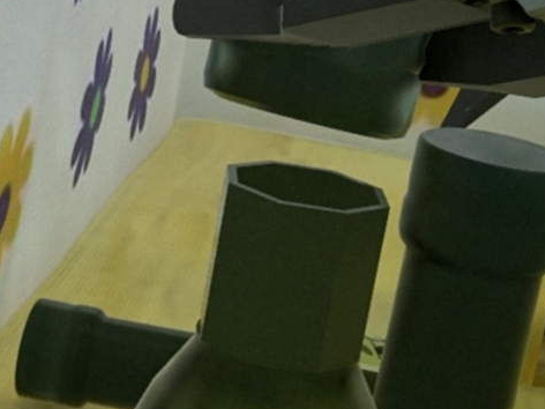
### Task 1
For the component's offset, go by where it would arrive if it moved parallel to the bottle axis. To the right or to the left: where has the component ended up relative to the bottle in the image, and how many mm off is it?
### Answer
To the left, 2.5 mm
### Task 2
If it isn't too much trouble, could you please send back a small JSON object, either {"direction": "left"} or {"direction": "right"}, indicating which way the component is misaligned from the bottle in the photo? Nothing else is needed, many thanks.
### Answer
{"direction": "left"}
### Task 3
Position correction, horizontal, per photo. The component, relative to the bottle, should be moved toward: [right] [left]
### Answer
Right
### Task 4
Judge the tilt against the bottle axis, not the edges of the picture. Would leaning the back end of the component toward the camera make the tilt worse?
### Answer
No
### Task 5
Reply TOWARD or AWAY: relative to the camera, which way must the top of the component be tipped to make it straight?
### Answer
TOWARD
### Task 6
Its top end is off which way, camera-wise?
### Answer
Away from the camera.
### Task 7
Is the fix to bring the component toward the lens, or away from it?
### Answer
Away from the lens, 2.5 mm.
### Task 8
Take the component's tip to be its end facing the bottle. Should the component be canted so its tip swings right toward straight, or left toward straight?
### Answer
Right
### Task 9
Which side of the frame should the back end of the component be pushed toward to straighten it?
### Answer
Left
